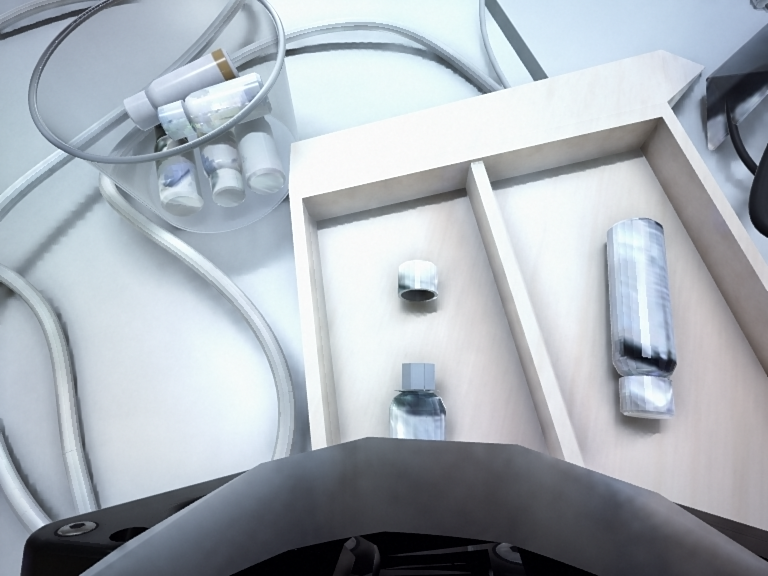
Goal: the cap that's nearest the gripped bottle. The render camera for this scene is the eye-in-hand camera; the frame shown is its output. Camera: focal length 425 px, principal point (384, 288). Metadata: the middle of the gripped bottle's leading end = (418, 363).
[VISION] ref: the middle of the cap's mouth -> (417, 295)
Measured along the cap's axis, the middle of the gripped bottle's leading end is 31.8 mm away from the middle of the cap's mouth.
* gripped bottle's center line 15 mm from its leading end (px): (418, 403)
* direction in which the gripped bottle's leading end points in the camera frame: [0.01, -0.97, 0.22]
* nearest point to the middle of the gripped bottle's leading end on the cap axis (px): (418, 368)
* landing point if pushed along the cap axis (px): (418, 288)
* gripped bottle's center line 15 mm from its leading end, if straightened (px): (418, 403)
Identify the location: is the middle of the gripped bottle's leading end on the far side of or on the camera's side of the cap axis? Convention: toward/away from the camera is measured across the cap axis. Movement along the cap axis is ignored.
camera's side
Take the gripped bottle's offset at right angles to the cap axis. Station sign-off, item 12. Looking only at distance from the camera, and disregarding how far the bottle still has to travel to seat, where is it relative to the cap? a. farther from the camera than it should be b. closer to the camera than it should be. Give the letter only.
b
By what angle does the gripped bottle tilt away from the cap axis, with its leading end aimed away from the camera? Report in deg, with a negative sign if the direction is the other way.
-8.2
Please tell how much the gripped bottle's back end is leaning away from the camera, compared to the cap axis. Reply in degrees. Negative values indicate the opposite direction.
8.2
